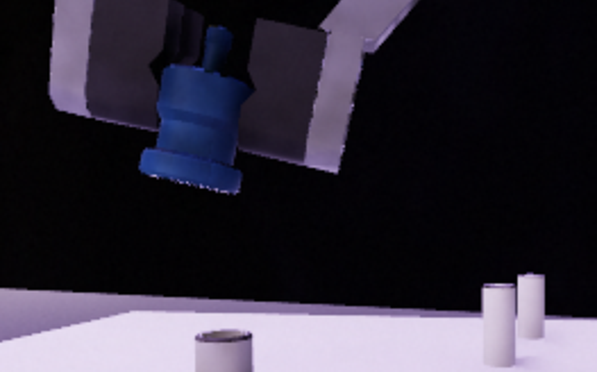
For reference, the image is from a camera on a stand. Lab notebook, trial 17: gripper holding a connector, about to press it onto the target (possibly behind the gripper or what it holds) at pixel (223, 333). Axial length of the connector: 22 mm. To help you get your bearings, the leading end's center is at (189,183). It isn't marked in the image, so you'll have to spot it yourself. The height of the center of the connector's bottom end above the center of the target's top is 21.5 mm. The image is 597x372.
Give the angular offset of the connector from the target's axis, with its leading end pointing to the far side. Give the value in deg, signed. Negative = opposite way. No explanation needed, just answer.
3
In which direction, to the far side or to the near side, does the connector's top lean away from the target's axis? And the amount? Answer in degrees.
near side, 3 degrees
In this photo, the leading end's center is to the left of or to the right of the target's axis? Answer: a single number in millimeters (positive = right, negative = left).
-4.4
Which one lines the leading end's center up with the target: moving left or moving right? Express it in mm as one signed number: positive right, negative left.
4.4
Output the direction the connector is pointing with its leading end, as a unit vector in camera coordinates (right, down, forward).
[-0.22, 0.98, 0.05]
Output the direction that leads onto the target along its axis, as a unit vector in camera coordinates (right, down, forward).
[0.01, 1.00, 0.04]
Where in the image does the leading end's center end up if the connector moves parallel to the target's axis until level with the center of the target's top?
(192,335)
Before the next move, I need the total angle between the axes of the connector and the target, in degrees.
13 degrees
